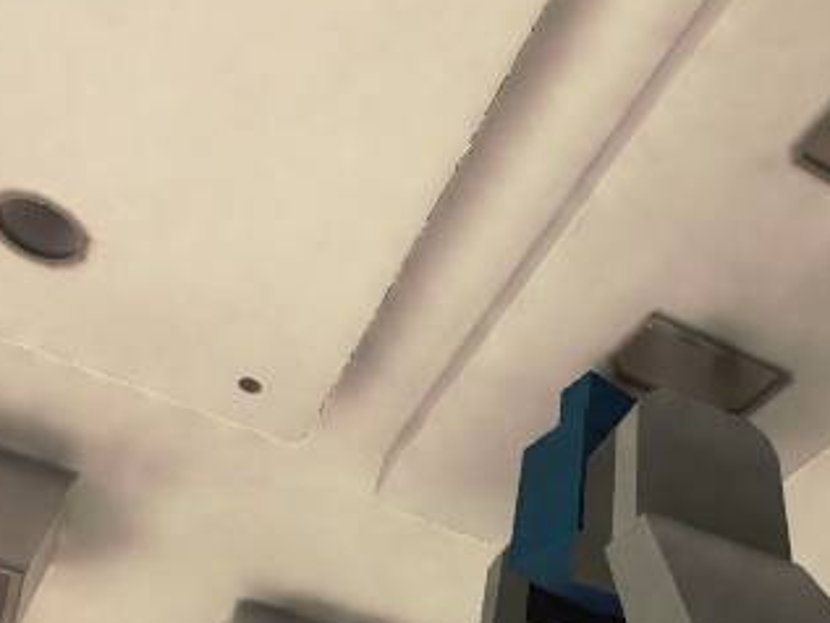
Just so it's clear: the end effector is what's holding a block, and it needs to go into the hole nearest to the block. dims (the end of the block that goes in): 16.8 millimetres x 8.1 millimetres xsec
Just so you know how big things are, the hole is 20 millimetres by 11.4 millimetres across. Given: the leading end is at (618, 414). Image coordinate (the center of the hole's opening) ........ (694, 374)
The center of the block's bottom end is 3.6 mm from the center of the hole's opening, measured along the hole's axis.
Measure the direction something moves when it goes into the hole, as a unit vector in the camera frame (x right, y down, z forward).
[0.08, -0.74, 0.67]
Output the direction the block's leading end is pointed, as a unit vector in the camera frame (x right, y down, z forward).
[0.09, -0.74, 0.67]
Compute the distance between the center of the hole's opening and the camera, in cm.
12.1 cm
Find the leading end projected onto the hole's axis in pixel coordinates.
(695, 395)
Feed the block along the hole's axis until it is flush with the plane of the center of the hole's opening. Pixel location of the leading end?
(618, 393)
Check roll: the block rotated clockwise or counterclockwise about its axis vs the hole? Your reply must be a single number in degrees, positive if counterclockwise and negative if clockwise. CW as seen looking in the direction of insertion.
-11.3
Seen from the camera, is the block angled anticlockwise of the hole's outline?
No
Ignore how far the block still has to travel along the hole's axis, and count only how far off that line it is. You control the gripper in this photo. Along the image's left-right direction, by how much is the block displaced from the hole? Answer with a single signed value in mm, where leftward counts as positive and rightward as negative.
+10.0 mm
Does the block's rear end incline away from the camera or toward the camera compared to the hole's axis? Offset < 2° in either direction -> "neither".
neither
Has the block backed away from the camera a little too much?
Yes
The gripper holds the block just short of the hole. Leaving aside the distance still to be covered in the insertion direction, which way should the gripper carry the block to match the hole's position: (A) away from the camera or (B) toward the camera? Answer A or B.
B
